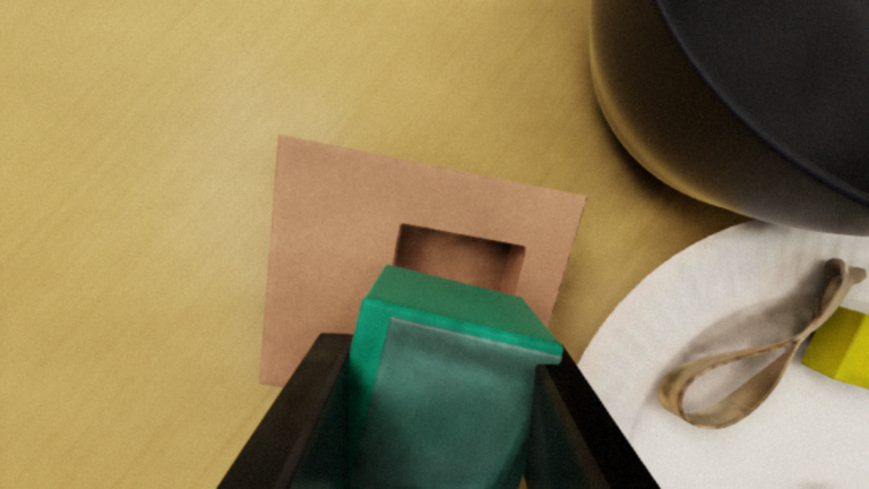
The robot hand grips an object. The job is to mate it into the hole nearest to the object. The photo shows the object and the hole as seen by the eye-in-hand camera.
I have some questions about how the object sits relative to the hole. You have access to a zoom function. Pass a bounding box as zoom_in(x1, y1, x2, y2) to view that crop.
zoom_in(290, 139, 640, 489)
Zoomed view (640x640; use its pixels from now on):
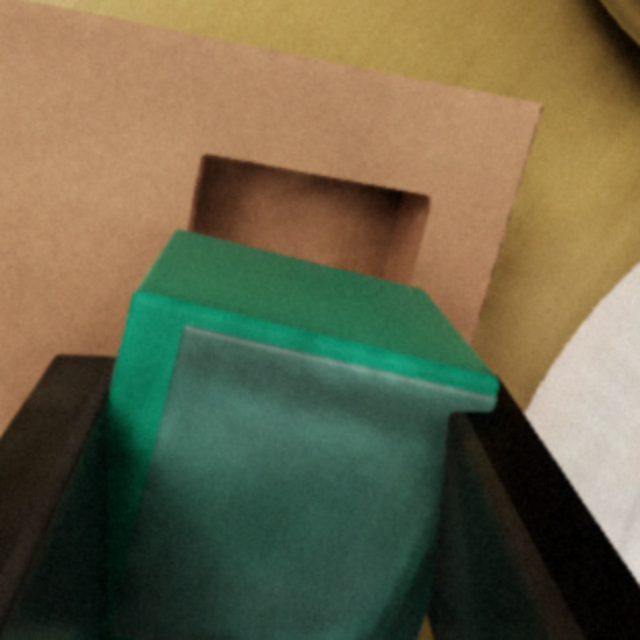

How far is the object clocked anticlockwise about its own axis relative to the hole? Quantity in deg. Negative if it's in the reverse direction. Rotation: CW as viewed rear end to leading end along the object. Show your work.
Across its leading end, its midline runs from (145, 352) to (388, 409)
Matched to the hole, that would run from (144, 358) to (390, 402)
So it's rolled about 3° clockwise
=> -3

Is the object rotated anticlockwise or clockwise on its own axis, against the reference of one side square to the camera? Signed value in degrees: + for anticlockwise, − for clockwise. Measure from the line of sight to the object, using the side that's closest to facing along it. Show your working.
Across its leading end, its midline runs from (145, 352) to (388, 409)
Square to the camera, that would run from (143, 384) to (393, 377)
So it's rolled about 16° clockwise
=> -16

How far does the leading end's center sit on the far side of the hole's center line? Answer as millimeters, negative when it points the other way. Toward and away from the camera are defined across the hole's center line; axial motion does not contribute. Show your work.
Leading end at (268, 381), hole at (294, 288)
Gap along the axis ≈ 18.2 mm
Pushed straight in, it lands at (265, 320)
Its miss has a component of 28.5 px further from the camera
Scale that way ≈ 5.73 px/mm
Offset = 28.5 / 5.73 = 5.0 mm
=> 5.0

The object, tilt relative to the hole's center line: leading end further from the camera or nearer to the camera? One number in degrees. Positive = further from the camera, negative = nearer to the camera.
4

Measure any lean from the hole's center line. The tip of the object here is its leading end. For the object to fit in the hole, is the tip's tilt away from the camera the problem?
Yes

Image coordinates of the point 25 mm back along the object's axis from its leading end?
(271, 514)

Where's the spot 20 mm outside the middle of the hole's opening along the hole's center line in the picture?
(305, 349)

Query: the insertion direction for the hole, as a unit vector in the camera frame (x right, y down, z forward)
[-0.02, -0.23, 0.97]

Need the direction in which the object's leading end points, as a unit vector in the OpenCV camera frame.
[0.00, -0.16, 0.99]

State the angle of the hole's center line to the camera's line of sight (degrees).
23 deg

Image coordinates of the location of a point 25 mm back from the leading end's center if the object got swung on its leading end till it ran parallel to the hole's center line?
(275, 531)

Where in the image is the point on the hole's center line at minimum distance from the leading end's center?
(304, 342)
